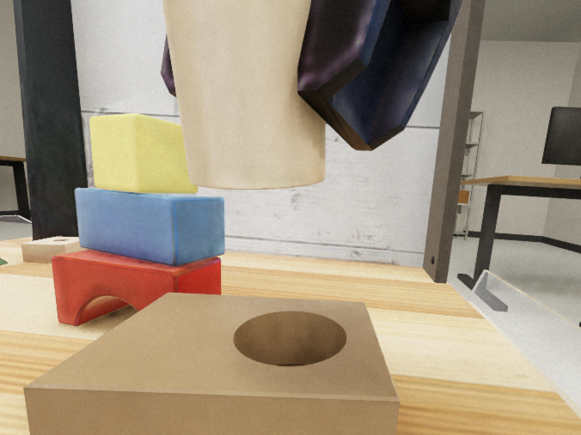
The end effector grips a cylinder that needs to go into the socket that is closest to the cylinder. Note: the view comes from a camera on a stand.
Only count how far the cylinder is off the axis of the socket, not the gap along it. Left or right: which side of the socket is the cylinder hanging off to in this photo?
left
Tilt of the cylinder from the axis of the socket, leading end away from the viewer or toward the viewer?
away
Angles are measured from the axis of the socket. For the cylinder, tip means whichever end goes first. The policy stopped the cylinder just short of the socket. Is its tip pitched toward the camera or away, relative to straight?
Its tip is pitched away from the camera.
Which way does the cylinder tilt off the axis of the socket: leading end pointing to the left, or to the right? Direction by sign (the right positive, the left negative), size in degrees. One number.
5
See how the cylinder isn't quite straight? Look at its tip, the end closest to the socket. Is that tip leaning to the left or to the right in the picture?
Right
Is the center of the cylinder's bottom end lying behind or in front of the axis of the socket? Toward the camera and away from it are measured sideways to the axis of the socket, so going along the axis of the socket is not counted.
in front
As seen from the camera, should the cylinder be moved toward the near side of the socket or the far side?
far
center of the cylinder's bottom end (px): x=260, y=179
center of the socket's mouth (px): x=291, y=333
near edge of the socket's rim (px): x=294, y=366
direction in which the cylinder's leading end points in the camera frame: [-0.01, 0.94, 0.34]
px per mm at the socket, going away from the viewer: 1.9
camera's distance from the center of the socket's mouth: 8.1 cm
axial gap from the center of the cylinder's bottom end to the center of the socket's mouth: 38.7 mm
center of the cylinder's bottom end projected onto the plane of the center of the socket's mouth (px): x=258, y=342
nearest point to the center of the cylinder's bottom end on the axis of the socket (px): x=297, y=182
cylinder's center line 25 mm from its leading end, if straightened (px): x=263, y=54
